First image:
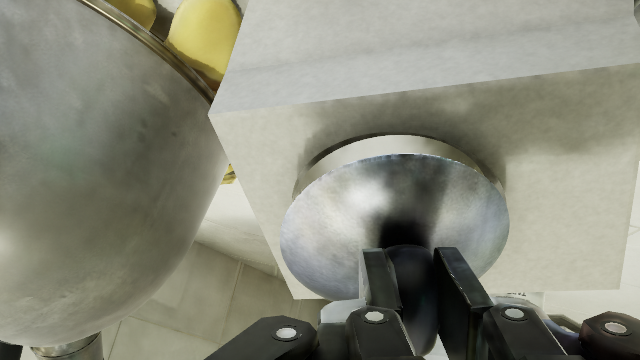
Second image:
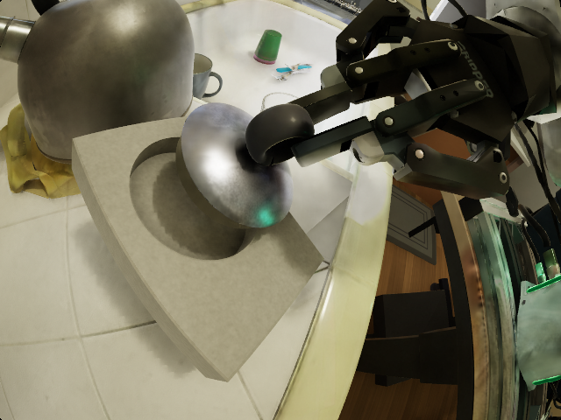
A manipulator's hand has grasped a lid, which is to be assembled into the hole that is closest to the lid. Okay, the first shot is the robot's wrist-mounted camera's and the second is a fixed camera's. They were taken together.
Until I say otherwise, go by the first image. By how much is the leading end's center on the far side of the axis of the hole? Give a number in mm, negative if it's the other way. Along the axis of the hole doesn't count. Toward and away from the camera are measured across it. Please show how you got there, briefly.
The first image: leading end at (389, 213), hole at (396, 213)
The second image: leading end at (231, 170), hole at (200, 190)
Let g be the gap along the axis, d the offset away from the first image's camera, and s the offset to the right in the first image
s ≈ -2.4 mm
In the first image it looks 0.1 mm out along the axis: 0.74 g + 0.67 d = 0.1
In the second image it looks 19.1 mm out along the axis: 0.67 g - 0.61 d - 0.43 s = 19.1
Solving: g = 13.5 mm, d = -14.8 mm
Final answer: -14.8
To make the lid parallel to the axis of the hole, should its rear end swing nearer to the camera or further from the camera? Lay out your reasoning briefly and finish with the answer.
If it were straight, the lid would be seen about 48° from end-on
It's seen about 46° from end-on
Its rear end leans 48 - 46 = 2° nearer to the camera, so its leading end points further from the camera
Final answer: further
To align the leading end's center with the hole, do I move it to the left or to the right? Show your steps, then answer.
Leading end at (389, 213), hole at (396, 213)
Gap along the axis ≈ 13.6 mm
Pushed straight in, it lands at (391, 185)
Its miss has a component of 6.7 px to the left
Scale that way ≈ 2.76 px/mm
Offset = 6.7 / 2.76 = 2.4 mm
Final answer: right
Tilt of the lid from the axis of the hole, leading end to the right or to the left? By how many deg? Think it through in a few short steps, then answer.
Leading end at (389, 213)
30 mm back along its center line: (399, 283)
If it were straight, that would be at (384, 286)
The difference has a component of 15.4 px to the right
At about 3.31 px/mm, that's 15.4 / 3.31 = 4.7 mm
Its rear end leans asin(4.7 / 30) = 9° that way, so its leading end points to the left
Final answer: left, 9°
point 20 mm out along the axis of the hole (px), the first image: (393, 255)
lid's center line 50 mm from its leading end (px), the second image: (300, 119)
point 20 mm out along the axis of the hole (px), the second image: (217, 168)
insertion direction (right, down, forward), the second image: [-0.63, 0.48, 0.61]
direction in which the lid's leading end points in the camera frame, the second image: [-0.72, 0.35, 0.60]
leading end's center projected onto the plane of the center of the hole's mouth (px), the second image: (219, 183)
